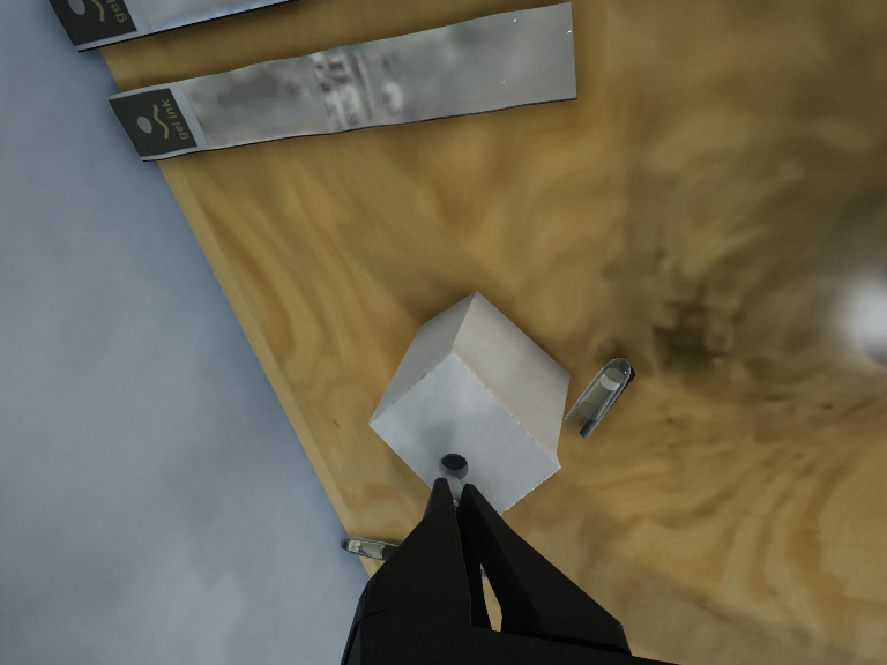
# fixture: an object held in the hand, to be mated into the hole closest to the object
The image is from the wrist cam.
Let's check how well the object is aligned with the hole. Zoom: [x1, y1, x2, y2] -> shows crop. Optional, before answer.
[380, 430, 500, 550]
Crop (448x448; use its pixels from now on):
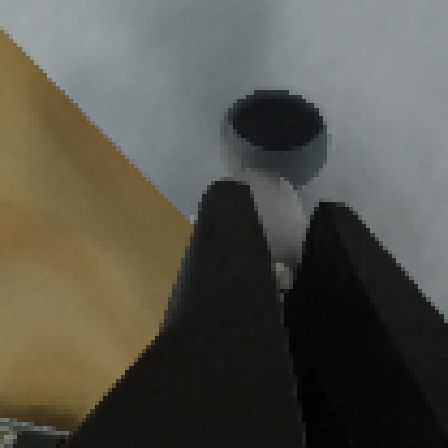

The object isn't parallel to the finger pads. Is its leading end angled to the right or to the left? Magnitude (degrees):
3 deg left

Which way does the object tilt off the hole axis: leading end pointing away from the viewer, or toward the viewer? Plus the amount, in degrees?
8 deg away

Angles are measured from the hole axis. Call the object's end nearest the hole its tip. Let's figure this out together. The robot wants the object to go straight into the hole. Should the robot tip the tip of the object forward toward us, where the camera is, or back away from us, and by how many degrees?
Forward toward us, 8 degrees.

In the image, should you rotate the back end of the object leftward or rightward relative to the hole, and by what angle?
Leftward, 11°

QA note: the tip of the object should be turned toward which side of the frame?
Right

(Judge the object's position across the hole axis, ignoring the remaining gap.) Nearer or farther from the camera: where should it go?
nearer

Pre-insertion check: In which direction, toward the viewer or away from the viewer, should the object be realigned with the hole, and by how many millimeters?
Toward the viewer, 4.8 mm

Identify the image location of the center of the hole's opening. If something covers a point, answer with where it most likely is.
(273, 141)

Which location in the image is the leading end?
(252, 214)

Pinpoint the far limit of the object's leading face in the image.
(248, 260)

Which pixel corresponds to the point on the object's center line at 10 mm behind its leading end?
(269, 256)

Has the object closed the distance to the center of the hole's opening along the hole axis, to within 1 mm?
No

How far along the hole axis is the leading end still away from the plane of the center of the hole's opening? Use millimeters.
5.4 mm

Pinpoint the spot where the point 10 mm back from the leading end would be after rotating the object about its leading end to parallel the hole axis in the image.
(246, 269)

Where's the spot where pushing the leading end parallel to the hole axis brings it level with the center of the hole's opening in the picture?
(255, 186)
